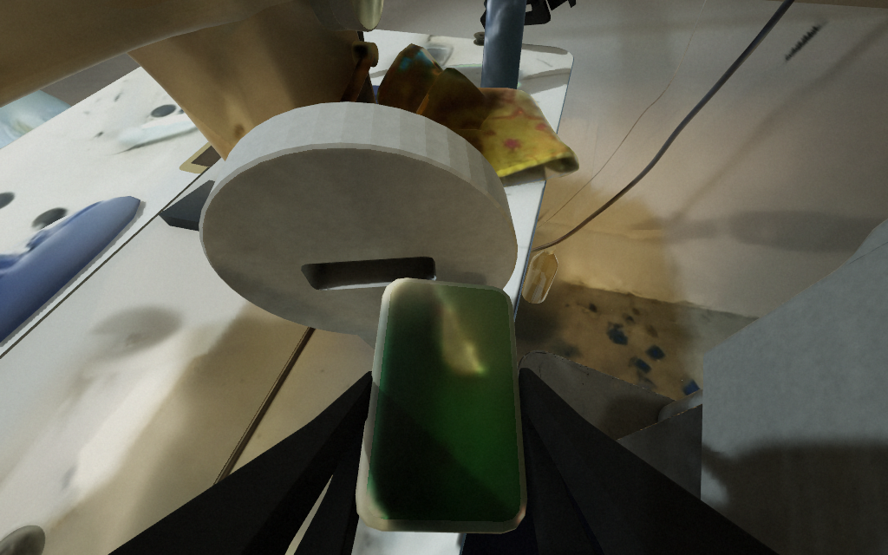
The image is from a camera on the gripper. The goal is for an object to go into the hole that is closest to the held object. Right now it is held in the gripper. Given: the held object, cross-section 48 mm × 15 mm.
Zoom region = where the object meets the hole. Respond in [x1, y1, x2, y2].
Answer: [290, 25, 820, 555]
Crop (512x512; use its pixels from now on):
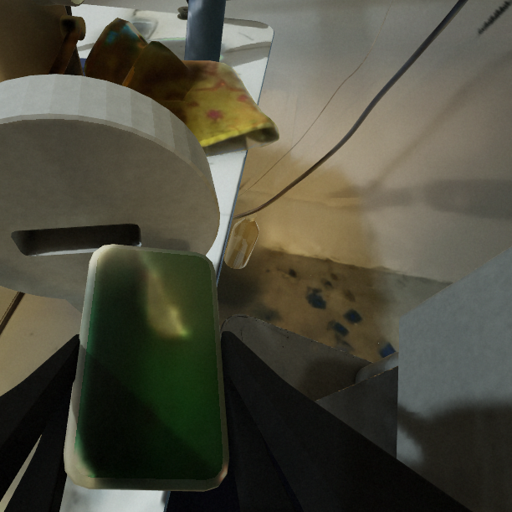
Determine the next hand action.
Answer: Swing the object's back end 5° right and 5° towards the camera, pivoting on its leading end. Roll it 10° counterclockwise, as seen from its back end. Move the object 29.8 mm left and 2.9 mm away from the camera. Then slide it straight in.
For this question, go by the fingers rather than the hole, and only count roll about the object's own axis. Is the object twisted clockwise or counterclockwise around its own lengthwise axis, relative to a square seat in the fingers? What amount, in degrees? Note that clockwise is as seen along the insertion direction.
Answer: clockwise, 9°
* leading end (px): (152, 254)
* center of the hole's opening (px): (78, 240)
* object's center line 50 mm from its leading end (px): (148, 390)
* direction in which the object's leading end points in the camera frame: [0.03, -0.87, 0.49]
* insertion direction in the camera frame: [-0.06, -0.82, 0.57]
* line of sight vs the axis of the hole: 55°
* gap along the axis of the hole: 8.6 mm
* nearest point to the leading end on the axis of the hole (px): (77, 258)
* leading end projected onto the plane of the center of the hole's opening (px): (151, 236)
